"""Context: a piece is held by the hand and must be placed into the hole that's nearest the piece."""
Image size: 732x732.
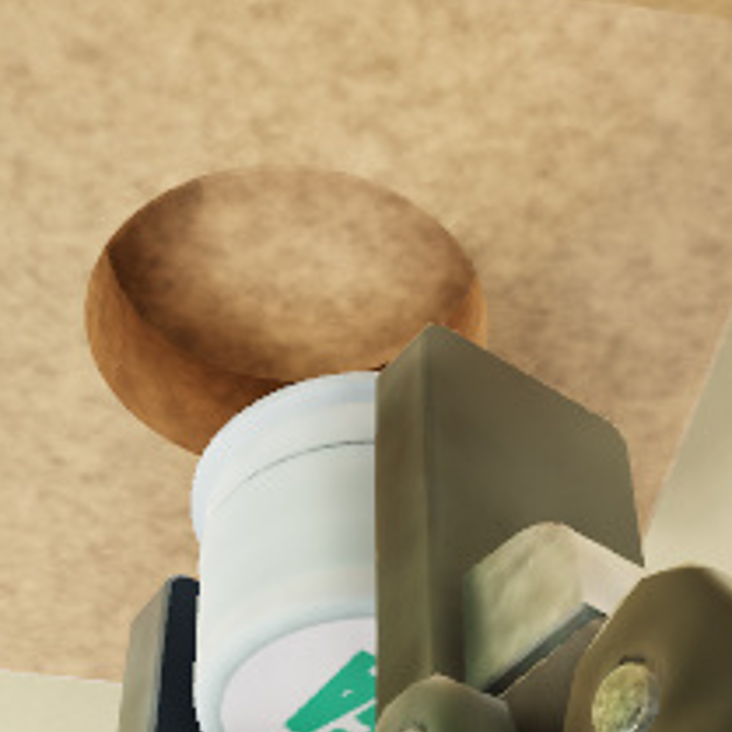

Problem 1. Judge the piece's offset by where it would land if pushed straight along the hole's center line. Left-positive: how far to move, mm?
8.7 mm
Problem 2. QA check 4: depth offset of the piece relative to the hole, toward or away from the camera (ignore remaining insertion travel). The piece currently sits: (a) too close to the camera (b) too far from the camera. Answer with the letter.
b
